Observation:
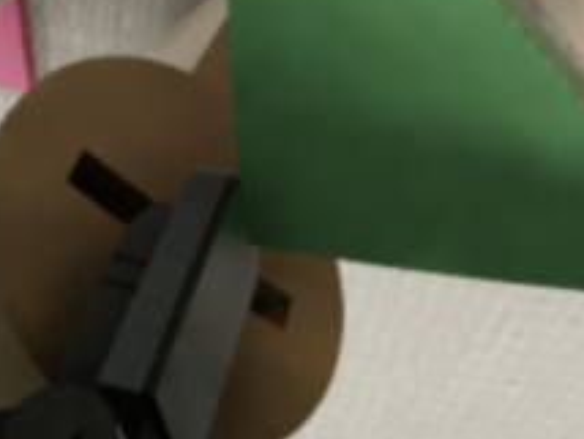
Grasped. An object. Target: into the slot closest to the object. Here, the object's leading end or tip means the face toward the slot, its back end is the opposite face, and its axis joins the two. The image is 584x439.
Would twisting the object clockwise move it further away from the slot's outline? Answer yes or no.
Yes
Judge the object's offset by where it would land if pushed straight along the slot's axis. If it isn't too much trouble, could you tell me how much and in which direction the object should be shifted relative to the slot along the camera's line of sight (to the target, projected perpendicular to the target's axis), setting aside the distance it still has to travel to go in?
2.6 mm away from the camera
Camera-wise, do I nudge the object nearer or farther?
farther
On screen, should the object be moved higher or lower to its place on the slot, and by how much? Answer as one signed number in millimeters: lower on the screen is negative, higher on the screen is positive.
+3.0 mm
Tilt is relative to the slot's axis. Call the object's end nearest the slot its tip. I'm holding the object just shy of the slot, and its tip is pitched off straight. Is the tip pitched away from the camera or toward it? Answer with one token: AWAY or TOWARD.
TOWARD
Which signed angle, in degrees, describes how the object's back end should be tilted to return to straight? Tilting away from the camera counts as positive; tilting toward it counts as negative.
-3.2°
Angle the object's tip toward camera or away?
away
